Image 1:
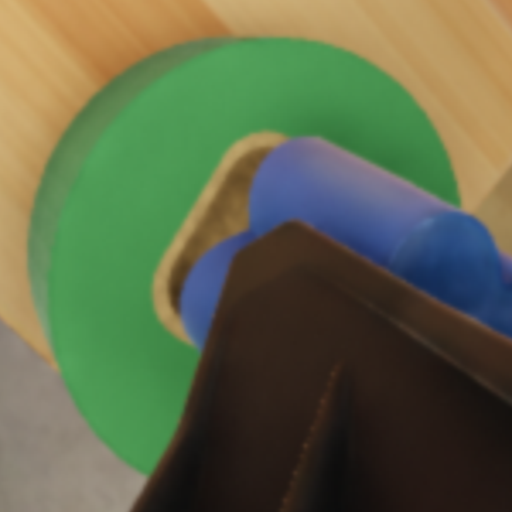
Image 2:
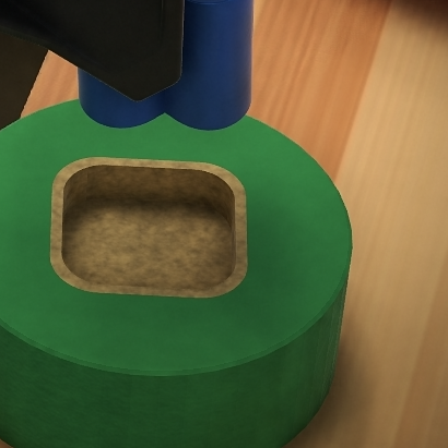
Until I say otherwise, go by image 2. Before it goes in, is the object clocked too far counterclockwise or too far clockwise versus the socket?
clockwise

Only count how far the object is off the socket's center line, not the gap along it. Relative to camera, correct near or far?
Near

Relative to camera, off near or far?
Far

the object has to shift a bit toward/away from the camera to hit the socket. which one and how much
toward, 11 mm

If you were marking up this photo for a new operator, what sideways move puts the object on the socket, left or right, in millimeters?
Left, 1 mm

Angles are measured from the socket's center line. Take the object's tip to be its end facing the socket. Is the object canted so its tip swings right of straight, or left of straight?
Right

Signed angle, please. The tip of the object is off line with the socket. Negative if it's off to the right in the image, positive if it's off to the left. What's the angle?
-4°

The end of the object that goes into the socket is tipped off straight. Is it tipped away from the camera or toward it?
away
